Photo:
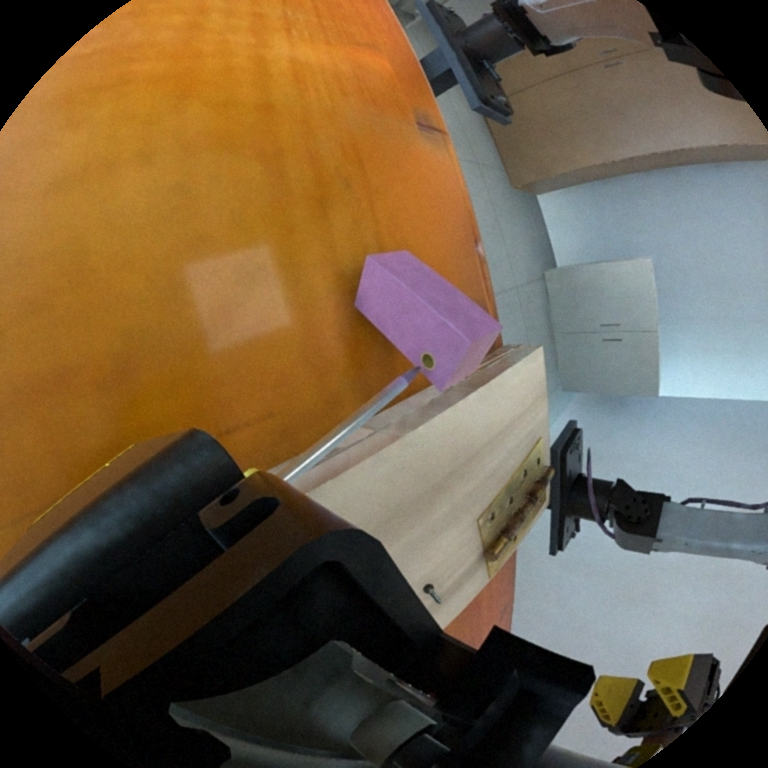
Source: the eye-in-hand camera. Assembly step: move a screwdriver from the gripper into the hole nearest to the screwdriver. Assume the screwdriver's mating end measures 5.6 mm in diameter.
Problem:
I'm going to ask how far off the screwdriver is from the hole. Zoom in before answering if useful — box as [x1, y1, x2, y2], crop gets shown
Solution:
[350, 310, 450, 410]
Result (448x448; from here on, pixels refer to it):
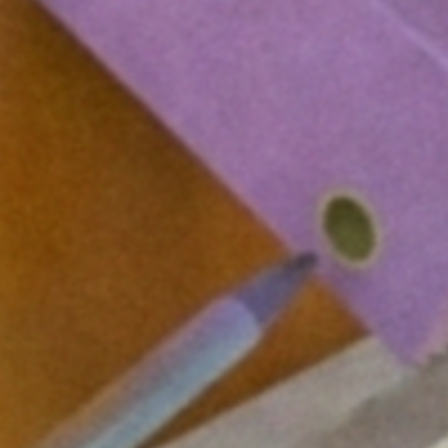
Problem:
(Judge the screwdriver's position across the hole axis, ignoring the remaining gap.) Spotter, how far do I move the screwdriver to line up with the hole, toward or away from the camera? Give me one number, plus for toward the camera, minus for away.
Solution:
+3.4 mm
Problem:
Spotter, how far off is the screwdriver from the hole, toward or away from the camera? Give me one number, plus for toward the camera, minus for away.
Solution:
-3.4 mm
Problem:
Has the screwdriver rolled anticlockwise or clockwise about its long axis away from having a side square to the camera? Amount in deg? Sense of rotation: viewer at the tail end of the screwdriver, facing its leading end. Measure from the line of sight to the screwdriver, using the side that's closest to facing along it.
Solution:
Hard to tell from this view: somewhere between 3° anticlockwise and 31° anticlockwise. A closer look or another angle would help.
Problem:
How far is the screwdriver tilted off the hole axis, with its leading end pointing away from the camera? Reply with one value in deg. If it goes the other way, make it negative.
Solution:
2
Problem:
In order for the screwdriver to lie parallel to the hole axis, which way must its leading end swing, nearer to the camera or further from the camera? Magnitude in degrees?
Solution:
nearer, 2°
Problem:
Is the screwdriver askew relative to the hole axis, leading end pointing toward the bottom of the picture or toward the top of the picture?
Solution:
up
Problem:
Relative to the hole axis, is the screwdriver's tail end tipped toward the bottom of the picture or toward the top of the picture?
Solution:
down
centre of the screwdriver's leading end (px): [313, 258]
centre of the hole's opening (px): [348, 228]
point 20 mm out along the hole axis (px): [204, 297]
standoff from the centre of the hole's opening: 2.9 mm
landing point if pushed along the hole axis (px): [333, 248]
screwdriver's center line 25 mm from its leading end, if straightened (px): [125, 349]
